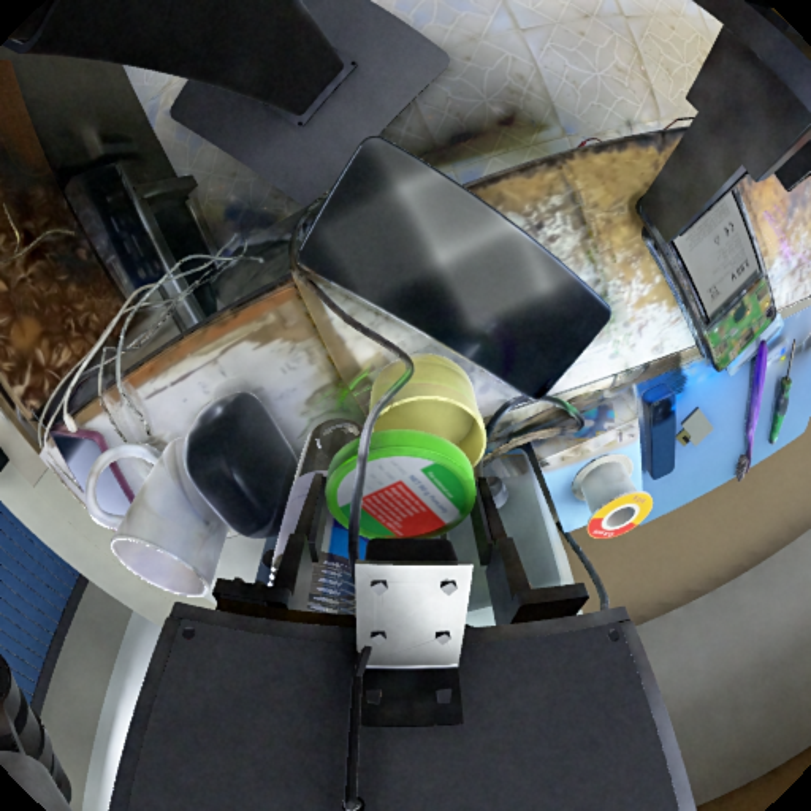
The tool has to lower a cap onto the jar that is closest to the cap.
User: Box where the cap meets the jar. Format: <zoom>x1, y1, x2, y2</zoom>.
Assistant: <zoom>280, 280, 590, 590</zoom>
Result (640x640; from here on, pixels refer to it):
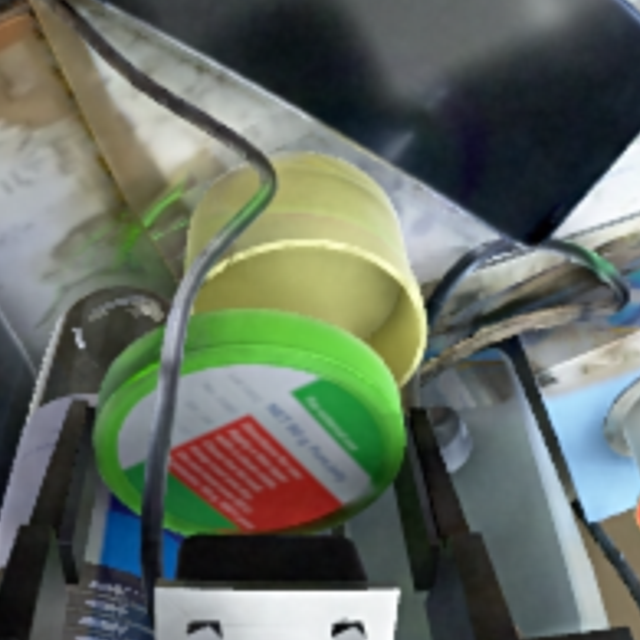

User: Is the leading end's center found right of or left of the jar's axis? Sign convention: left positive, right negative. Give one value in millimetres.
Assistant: 13.1

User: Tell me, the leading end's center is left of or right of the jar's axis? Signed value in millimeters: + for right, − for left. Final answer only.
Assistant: -13.1

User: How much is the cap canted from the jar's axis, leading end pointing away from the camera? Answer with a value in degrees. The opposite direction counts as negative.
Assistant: 0.0
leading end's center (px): x=248, y=422
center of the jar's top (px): x=300, y=345
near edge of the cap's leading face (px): x=241, y=306
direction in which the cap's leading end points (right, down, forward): [-0.01, -0.60, 0.80]
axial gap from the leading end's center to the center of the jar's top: 22.9 mm
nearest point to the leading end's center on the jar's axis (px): x=304, y=412
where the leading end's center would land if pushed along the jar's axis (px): x=249, y=355
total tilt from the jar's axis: 0.7 deg
